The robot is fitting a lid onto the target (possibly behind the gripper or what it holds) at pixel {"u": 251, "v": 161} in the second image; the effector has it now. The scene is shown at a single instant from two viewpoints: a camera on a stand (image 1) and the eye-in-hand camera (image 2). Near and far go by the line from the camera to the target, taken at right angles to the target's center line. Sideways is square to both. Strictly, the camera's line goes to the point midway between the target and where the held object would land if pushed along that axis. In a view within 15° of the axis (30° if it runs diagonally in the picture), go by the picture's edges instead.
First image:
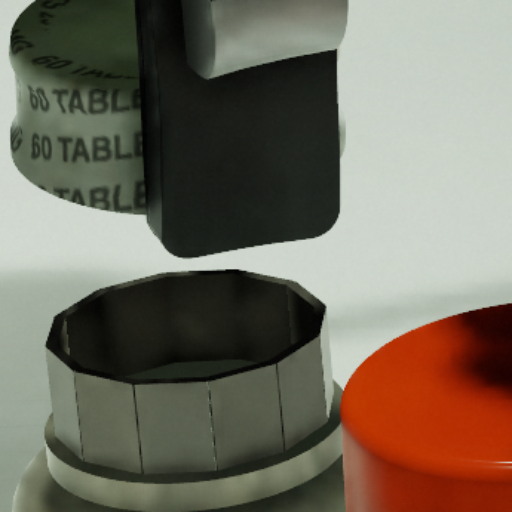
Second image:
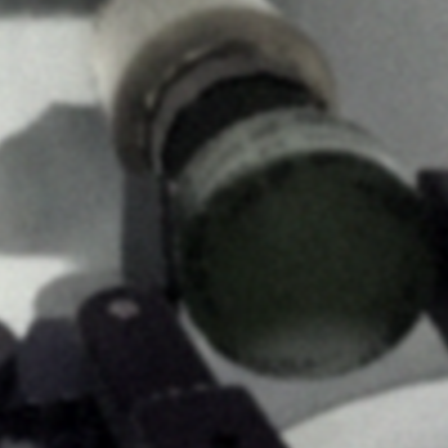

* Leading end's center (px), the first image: (178, 143)
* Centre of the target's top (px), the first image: (185, 324)
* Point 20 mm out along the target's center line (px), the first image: (167, 169)
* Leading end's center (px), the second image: (291, 223)
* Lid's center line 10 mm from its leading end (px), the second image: (303, 255)
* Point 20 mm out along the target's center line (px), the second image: (279, 206)
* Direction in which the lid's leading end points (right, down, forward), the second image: [-0.02, -0.30, 0.95]
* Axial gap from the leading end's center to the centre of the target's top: 22.5 mm
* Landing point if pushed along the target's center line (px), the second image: (258, 170)
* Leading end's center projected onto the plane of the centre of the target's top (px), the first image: (198, 316)
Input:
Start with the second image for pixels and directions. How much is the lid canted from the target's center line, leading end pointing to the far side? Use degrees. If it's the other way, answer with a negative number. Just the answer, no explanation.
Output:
-0.9
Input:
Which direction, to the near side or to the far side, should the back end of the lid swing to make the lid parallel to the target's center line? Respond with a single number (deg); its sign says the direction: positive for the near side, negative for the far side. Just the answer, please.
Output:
+0.9
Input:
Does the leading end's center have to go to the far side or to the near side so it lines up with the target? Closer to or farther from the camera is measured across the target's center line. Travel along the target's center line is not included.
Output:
Near side
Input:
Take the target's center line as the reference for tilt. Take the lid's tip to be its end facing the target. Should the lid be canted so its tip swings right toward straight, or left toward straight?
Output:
Left
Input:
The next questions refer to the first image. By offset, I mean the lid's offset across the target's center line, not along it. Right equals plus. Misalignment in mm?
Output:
1.6 mm
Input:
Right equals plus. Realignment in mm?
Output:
-1.6 mm
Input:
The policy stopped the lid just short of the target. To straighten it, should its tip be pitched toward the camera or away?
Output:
Its tip should be pitched toward the camera.
